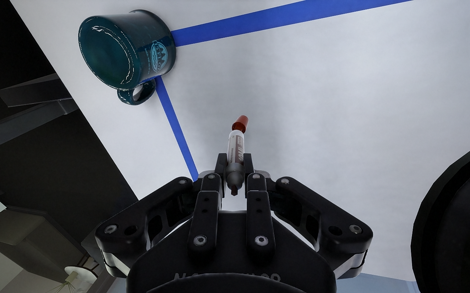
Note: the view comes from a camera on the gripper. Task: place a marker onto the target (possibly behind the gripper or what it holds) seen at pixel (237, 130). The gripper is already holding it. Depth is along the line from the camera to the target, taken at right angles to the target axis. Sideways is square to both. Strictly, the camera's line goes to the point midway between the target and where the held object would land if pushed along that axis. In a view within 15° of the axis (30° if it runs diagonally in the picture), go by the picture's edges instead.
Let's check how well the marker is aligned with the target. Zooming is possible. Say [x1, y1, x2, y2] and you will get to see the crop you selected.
[190, 100, 290, 200]
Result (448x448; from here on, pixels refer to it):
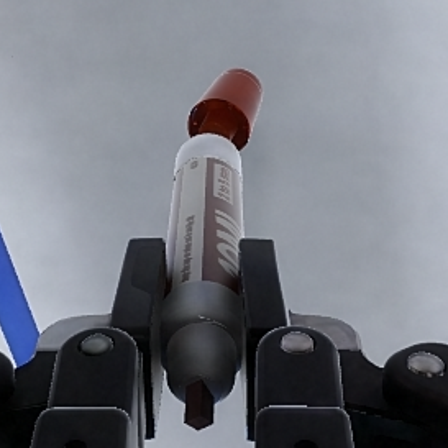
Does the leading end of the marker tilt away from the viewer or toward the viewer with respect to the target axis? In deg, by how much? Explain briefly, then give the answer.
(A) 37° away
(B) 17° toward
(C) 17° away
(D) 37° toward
Leading end at (208, 164)
50 mm back along its center line: (205, 247)
If it were straight, that would be at (147, 278)
The difference has a component of 47.1 px toward the viewer
At about 3.27 px/mm, that's 47.1 / 3.27 = 14.4 mm
Its rear end leans asin(14.4 / 50) = 17° that way, so its leading end points away from the viewer
Answer: C
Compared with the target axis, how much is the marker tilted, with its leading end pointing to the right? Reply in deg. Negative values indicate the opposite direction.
-9
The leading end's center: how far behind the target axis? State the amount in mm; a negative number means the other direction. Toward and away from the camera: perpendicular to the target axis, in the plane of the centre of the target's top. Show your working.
Leading end at (208, 164), target at (213, 137)
Gap along the axis ≈ 9.1 mm
Pushed straight on, it lands at (217, 146)
Its miss has a component of 6.3 px away from the viewer
Scale that way ≈ 2.96 px/mm
Offset = 6.3 / 2.96 = 2.1 mm
Answer: +2.1
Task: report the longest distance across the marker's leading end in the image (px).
66 px
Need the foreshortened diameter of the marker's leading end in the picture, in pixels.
61 px
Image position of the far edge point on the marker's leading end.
(195, 191)
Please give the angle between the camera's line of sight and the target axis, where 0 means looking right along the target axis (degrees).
35°
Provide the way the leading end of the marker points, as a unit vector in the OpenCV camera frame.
[0.02, -0.41, 0.91]
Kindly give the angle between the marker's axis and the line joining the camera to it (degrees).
22°
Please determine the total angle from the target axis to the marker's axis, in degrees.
19°
